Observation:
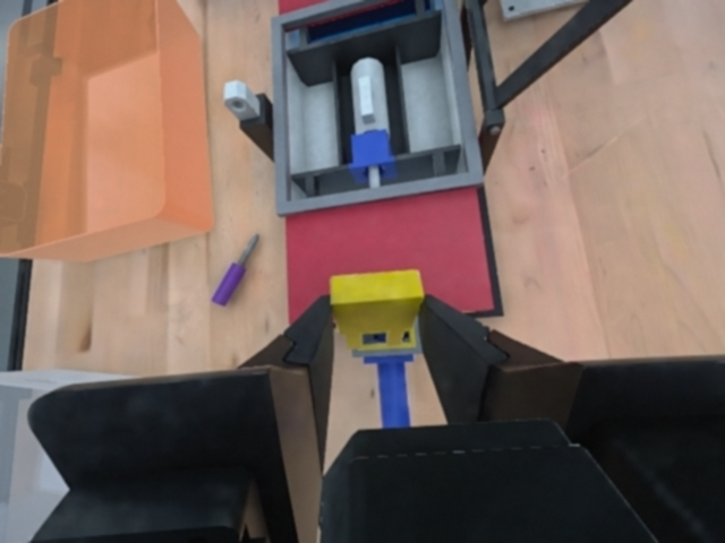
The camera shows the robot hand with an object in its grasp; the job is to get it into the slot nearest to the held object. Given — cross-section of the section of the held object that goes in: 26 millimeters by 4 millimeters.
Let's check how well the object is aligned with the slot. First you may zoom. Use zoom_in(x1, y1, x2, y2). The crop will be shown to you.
zoom_in(250, 250, 470, 470)
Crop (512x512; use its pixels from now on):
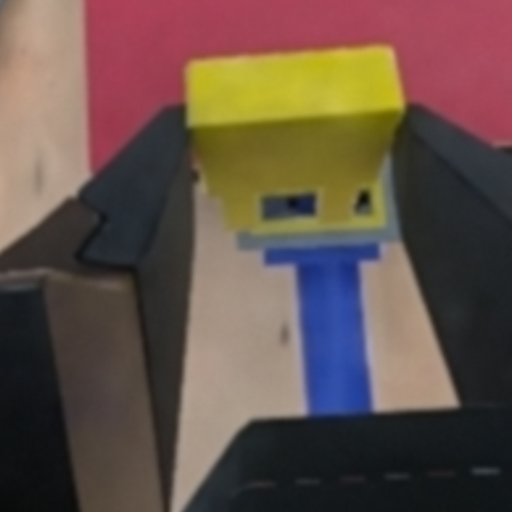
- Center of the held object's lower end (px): (287, 223)
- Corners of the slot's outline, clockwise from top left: (259, 196), (370, 188), (373, 215), (261, 222)
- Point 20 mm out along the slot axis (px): (303, 211)
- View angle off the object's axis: 18.2 degrees
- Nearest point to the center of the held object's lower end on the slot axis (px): (296, 214)
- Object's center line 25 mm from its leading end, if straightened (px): (262, 235)
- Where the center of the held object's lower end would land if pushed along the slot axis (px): (306, 213)
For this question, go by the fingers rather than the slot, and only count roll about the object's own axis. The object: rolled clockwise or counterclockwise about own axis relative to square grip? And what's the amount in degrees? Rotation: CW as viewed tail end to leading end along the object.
1.8 degrees counterclockwise
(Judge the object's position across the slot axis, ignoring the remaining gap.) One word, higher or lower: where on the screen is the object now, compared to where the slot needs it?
lower
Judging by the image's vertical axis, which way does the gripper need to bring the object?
Up
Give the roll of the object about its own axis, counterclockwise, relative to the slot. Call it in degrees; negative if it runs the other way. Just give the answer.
3.1
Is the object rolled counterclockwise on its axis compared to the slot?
Yes
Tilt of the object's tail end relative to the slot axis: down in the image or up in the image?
Up
